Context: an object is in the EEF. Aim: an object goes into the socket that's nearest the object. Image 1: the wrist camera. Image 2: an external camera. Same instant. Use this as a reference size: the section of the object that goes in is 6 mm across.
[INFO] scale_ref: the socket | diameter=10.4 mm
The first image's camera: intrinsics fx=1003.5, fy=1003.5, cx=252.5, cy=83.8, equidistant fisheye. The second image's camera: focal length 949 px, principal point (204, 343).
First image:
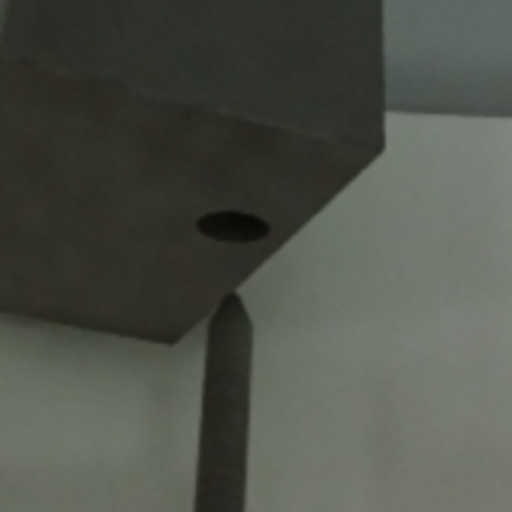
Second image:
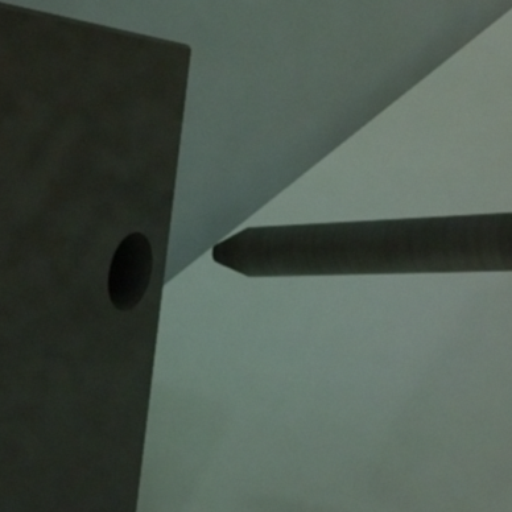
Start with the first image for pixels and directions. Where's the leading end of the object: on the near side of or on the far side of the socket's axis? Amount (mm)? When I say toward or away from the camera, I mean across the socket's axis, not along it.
5 mm to the near side
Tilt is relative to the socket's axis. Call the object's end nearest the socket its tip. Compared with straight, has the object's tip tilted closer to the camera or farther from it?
Farther from the camera.
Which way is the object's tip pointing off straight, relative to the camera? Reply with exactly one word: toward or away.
away
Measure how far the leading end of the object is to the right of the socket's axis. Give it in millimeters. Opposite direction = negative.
1
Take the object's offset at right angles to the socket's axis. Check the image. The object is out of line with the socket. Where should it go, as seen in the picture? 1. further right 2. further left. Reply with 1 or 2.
2
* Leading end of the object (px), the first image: (232, 296)
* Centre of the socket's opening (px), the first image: (233, 227)
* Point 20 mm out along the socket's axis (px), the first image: (223, 362)
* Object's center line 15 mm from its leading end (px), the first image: (226, 395)
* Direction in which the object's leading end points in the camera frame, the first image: [0.04, -0.69, 0.72]
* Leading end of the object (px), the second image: (214, 253)
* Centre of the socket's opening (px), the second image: (130, 271)
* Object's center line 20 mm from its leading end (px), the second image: (368, 247)
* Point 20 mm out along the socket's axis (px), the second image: (270, 304)
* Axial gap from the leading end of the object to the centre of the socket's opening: 12 mm
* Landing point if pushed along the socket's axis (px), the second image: (131, 235)
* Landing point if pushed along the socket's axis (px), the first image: (238, 213)
